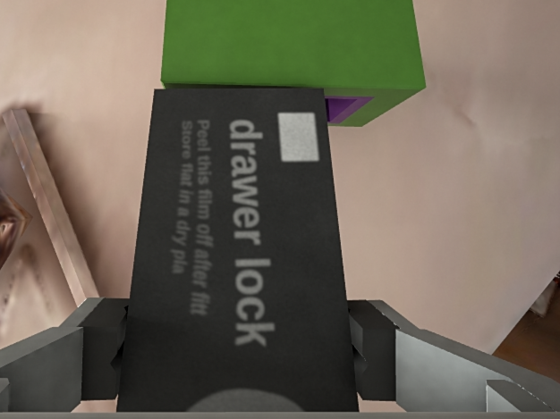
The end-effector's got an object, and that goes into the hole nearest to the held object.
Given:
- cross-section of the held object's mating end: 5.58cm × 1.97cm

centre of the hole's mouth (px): [272, 110]
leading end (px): [236, 99]
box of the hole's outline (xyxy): [200, 95, 357, 121]
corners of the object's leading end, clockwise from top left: [154, 84], [323, 88], [302, 111], [165, 108]
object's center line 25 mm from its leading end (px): [237, 169]
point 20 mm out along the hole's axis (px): [273, 155]
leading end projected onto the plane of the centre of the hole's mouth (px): [237, 87]
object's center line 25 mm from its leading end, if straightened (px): [236, 168]
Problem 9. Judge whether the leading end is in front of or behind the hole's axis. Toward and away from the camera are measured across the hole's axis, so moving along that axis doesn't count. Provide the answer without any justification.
in front
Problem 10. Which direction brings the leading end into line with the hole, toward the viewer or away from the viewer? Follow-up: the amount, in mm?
20.9 mm away
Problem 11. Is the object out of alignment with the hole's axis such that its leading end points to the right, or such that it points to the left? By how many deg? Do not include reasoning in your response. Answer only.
0°
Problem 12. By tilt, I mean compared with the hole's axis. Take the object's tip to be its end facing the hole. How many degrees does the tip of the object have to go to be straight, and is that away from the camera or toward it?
2°, away from the camera
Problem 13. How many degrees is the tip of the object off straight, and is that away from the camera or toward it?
2°, toward the camera
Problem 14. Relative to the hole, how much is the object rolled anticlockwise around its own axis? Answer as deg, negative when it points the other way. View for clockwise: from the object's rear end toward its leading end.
-1
